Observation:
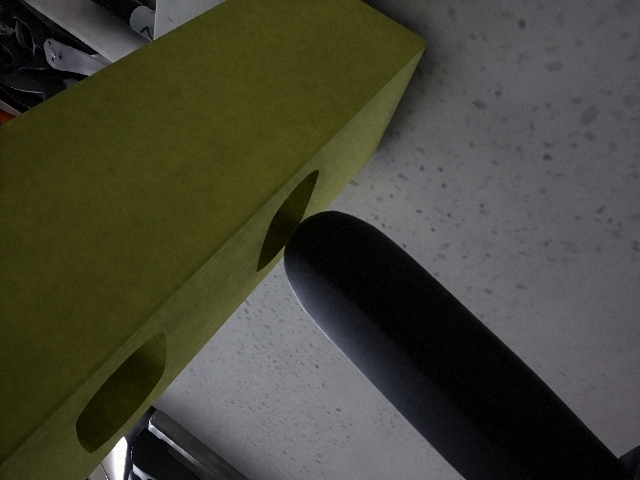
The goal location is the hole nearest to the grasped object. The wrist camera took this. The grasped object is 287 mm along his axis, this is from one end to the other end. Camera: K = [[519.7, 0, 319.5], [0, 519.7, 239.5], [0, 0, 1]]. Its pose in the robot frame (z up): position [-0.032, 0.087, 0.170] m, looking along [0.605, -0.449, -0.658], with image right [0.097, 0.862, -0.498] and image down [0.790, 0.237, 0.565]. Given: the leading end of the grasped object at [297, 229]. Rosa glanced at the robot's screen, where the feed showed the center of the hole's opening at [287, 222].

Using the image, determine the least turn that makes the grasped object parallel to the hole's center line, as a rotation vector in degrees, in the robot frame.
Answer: [-13, 7, -3]
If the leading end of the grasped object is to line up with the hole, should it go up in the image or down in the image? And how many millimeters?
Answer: Down, 0.2 mm
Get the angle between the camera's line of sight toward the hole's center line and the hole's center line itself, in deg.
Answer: 78 degrees
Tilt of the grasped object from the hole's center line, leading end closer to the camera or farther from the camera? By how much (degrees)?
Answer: Farther, 12 degrees
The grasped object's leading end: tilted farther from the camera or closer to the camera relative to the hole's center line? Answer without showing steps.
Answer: Farther
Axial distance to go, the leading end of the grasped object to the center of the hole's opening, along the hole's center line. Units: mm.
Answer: 3.1 mm
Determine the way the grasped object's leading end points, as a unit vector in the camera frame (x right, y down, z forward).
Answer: [-0.68, -0.66, 0.33]
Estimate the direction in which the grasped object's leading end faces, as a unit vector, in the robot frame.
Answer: [-0.39, -0.89, -0.25]
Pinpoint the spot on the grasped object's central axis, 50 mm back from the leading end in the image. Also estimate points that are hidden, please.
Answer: [450, 379]
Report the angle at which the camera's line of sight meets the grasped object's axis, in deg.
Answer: 68 degrees
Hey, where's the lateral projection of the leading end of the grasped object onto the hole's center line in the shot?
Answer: [297, 229]
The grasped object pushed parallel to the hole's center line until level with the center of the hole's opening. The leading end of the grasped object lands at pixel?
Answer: [287, 222]
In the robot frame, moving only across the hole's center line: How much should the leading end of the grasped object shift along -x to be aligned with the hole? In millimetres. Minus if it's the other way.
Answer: 0.4
